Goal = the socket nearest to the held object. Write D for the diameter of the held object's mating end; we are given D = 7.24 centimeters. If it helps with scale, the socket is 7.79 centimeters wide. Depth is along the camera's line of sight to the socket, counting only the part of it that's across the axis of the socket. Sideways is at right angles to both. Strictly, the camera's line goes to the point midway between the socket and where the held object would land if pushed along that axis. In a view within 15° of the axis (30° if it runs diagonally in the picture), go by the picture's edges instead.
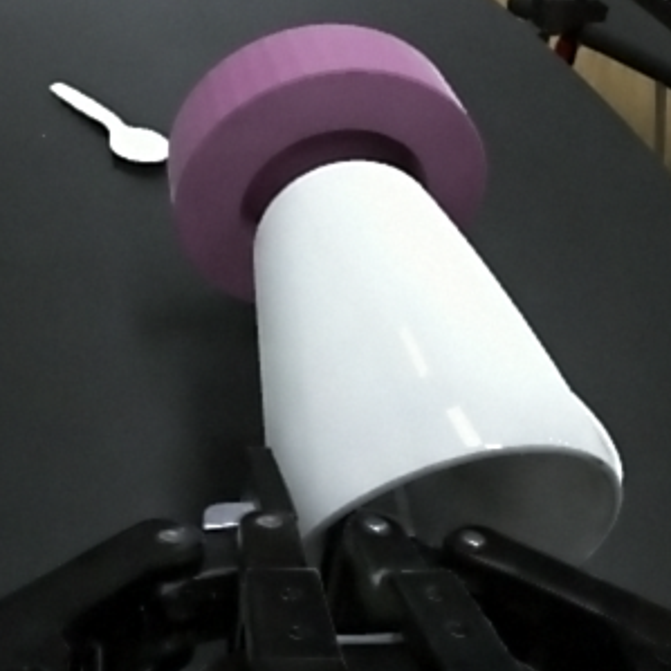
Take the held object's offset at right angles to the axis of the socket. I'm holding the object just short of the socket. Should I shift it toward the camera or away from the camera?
I should shift it away from the camera.
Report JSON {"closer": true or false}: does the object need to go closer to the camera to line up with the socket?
{"closer": false}
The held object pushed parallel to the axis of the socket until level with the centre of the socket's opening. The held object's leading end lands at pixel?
(328, 190)
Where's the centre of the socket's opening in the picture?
(336, 208)
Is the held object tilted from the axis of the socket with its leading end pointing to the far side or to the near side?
far side
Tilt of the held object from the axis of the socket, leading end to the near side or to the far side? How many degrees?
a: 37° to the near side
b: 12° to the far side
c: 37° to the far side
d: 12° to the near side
b
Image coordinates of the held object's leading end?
(347, 244)
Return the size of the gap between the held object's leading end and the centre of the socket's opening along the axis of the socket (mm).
29.4 mm
